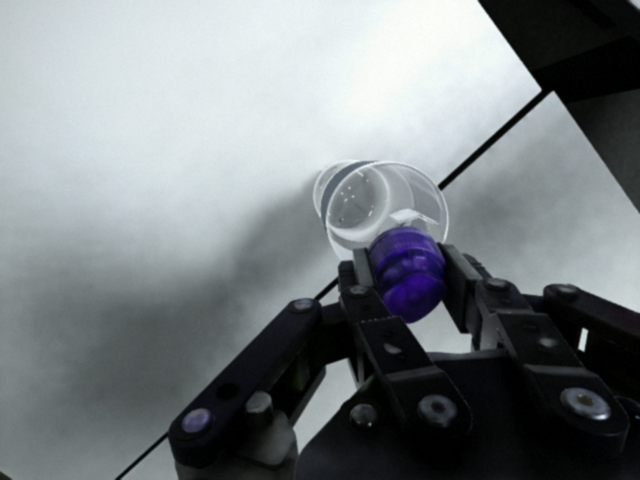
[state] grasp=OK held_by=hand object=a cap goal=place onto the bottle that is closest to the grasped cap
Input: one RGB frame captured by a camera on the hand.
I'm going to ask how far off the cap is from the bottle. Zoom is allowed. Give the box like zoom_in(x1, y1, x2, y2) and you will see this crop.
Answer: zoom_in(290, 170, 470, 350)
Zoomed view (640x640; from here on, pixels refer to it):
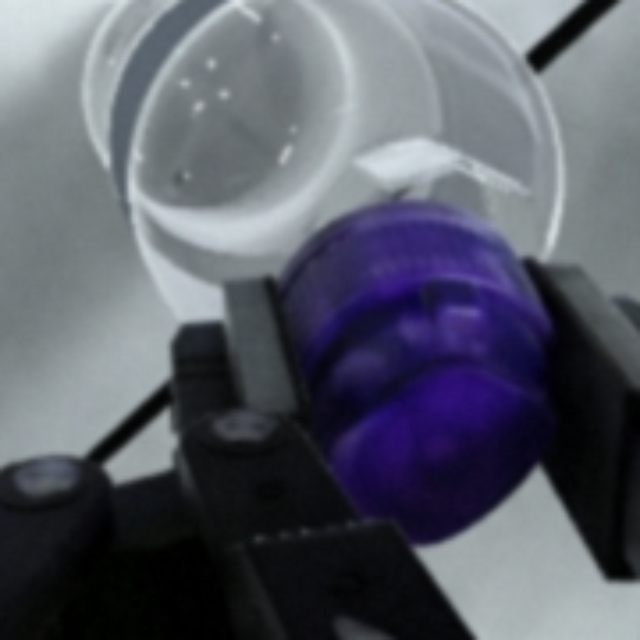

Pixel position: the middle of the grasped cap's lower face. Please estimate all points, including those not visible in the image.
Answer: (396, 313)

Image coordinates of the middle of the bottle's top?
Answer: (450, 260)

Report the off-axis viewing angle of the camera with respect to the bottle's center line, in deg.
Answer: 23

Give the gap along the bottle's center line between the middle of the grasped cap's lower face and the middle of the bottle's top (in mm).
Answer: 7.0

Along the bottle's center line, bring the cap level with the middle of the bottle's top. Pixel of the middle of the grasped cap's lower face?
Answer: (381, 299)

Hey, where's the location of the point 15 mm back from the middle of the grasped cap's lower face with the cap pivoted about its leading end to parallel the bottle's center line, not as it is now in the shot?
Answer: (434, 349)

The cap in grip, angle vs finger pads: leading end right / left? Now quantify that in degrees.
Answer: 0 degrees

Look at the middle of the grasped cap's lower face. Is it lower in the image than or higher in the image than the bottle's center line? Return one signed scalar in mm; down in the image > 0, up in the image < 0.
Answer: +4.9

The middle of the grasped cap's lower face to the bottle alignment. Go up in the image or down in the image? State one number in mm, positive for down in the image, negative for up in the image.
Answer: -4.9

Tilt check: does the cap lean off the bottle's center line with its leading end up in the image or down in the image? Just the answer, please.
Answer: Up
